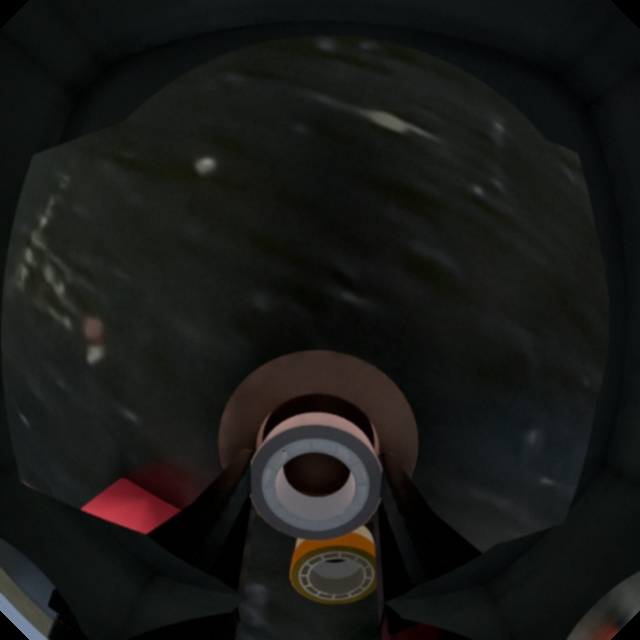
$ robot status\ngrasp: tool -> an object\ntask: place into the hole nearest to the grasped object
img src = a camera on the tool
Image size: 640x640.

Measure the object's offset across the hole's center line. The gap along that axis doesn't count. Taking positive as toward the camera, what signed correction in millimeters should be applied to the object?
+6 mm
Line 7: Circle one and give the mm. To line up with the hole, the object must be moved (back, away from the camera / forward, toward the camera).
Forward, toward the camera, 6 mm
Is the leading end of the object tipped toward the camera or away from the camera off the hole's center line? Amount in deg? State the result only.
0°
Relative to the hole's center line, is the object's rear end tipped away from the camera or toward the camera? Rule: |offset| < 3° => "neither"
neither
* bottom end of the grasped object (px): (316, 468)
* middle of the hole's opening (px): (317, 452)
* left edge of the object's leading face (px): (258, 461)
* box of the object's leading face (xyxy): [259, 412, 375, 516]
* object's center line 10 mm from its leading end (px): (315, 479)
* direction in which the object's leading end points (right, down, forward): [0.02, 0.11, 0.99]
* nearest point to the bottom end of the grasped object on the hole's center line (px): (317, 453)
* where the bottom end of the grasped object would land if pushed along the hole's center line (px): (316, 467)
